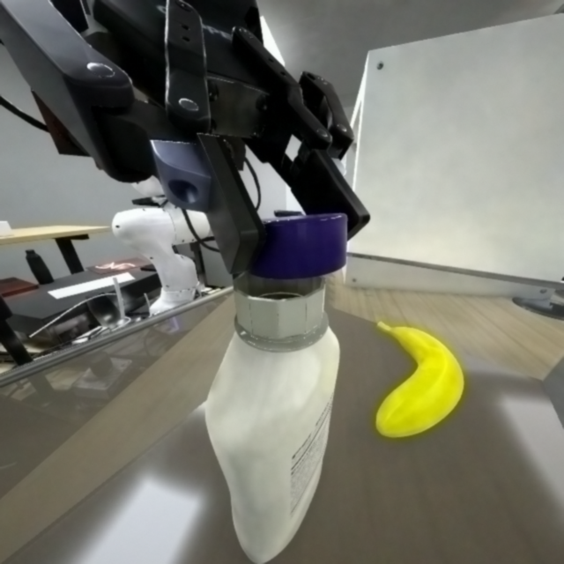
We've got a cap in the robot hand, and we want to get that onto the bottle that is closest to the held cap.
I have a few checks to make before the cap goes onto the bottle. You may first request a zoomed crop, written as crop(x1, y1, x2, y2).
crop(180, 130, 380, 330)
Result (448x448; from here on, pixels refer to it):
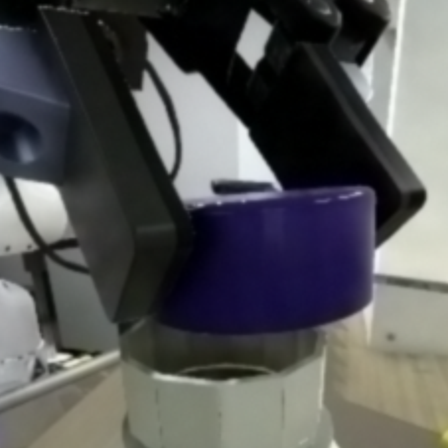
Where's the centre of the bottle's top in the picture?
(223, 334)
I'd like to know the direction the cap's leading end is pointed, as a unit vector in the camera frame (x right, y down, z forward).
[0.08, 0.93, 0.35]
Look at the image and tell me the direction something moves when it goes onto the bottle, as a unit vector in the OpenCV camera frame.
[0.03, 0.92, 0.39]
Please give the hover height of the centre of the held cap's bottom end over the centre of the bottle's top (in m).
0.0049 m
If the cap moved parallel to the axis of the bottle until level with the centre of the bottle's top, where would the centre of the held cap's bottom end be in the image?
(253, 323)
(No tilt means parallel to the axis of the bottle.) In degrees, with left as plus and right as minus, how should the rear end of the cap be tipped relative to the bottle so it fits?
-3°
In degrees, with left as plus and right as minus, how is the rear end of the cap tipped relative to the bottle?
+3°
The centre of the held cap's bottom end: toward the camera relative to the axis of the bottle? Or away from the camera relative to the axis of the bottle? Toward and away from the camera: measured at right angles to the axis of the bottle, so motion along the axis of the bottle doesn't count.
away
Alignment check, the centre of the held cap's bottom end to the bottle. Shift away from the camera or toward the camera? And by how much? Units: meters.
toward, 0.0053 m
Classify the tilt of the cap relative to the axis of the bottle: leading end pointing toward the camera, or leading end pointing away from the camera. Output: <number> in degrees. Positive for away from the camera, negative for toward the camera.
-2
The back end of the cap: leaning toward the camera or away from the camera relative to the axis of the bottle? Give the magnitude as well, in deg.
away, 2°
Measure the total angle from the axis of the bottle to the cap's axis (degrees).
4°
